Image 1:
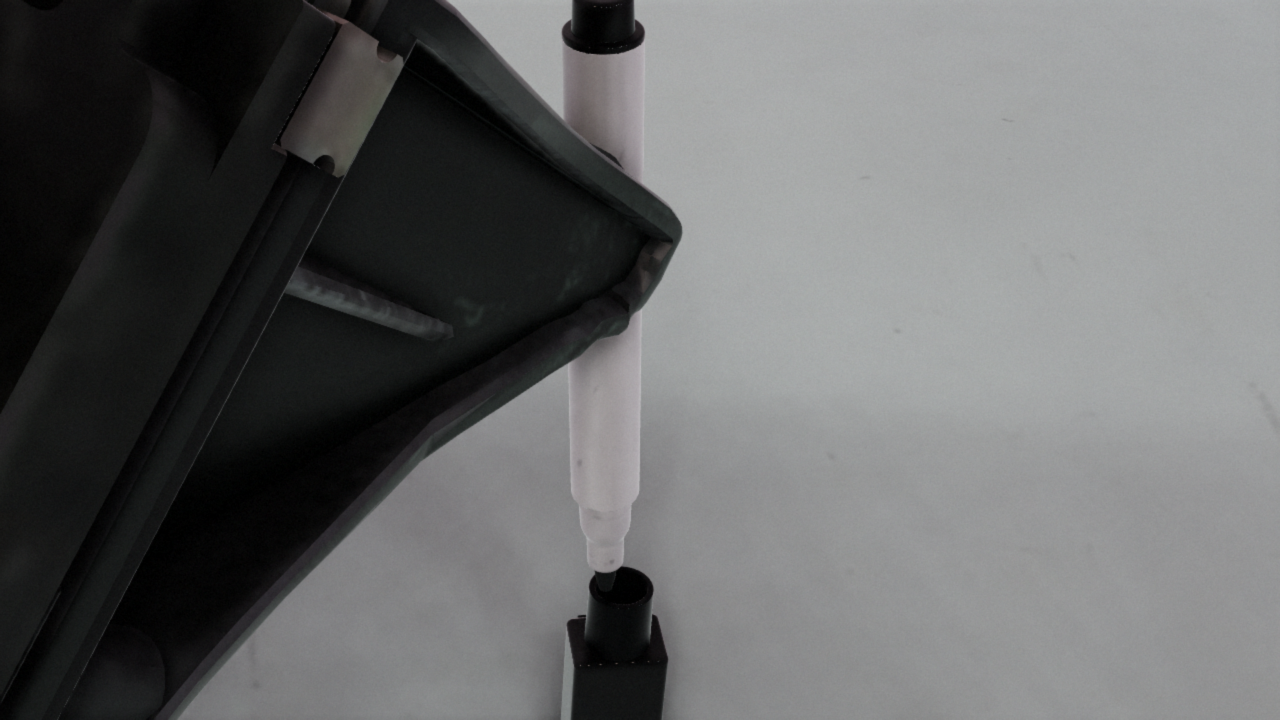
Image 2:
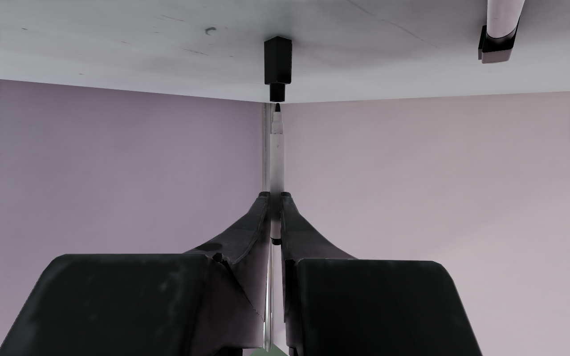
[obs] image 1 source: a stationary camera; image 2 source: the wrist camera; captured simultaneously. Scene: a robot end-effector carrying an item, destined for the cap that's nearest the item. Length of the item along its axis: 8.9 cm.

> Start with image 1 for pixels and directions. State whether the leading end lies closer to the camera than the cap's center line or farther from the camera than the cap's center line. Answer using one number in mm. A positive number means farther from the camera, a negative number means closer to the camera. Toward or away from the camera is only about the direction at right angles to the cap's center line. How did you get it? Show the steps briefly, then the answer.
Image 1: leading end at [605, 588], cap at [621, 586]
Image 2: leading end at [277, 103], cap at [277, 101]
Let g be the gap along the axis, d the offset away from image 1's camera, and s the offset to the right in image 1
s ≈ -2.2 mm
In image 1 it looks -0.4 mm out along the axis: 0.76 g + 0.65 d = -0.4
In image 2 it looks 0.9 mm out along the axis: 1.0 g + 0.05 d + 0.05 s = 0.9
Solving: g = 1.1 mm, d = -1.9 mm
Final answer: -1.9

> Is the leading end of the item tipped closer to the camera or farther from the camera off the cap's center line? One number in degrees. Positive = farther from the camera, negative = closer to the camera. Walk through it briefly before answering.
If it were straight, the item would be seen about 49° from end-on
It's seen about 46° from end-on
Its rear end leans 49 - 46 = 3° closer to the camera, so its leading end points farther from the camera
Final answer: 3

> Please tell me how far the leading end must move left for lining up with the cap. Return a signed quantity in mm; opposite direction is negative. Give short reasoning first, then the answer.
Leading end at [605, 588], cap at [621, 586]
Gap along the axis ≈ 1.2 mm
Pushed straight in, it lands at [605, 594]
Its miss has a component of 15.7 px left
Scale that way ≈ 7.11 px/mm
Offset = 15.7 / 7.11 = 2.2 mm
Final answer: -2.2

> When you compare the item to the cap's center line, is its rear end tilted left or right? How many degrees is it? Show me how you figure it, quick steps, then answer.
Leading end at [605, 588]
50 mm back along its center line: [604, 292]
If it were straight, that would be at [628, 279]
The difference has a component of 22.5 px left
At about 8.14 px/mm, that's 22.5 / 8.14 = 2.8 mm
Its rear end leans asin(2.8 / 50) = 3° that way, so its leading end points right
Final answer: 3° left
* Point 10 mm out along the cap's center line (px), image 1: [625, 531]
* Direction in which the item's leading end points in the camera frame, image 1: [-0.01, 0.81, 0.59]
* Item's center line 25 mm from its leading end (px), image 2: [277, 145]
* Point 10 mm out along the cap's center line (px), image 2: [277, 118]
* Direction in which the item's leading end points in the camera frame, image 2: [0.01, -0.99, -0.16]
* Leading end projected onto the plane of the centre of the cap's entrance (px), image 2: [277, 101]
